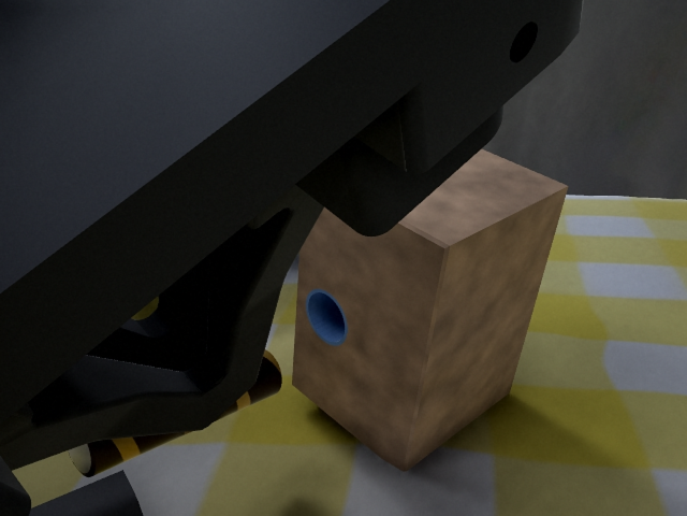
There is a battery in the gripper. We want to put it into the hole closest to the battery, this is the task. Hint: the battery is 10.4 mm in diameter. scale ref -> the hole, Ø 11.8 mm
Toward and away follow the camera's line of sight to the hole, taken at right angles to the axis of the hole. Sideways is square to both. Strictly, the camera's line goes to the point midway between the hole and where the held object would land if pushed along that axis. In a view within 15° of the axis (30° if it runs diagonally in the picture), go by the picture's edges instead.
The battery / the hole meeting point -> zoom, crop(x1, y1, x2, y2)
crop(200, 250, 390, 440)
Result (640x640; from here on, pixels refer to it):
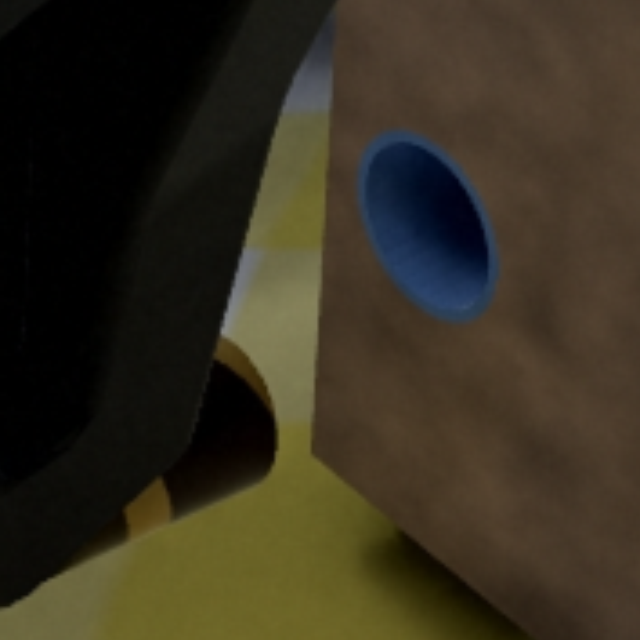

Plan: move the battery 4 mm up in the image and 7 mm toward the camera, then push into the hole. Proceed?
No. Swing the battery's rear end 5° down in the image and 8° away from the camera, pivoting on its leading end. Then make that move, and push it straight in.
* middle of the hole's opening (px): (425, 226)
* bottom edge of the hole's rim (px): (467, 307)
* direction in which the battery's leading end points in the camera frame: [0.67, -0.19, 0.72]
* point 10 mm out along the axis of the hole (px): (310, 286)

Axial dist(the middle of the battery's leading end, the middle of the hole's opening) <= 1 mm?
no
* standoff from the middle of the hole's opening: 14 mm
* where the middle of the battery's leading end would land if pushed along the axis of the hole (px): (404, 313)
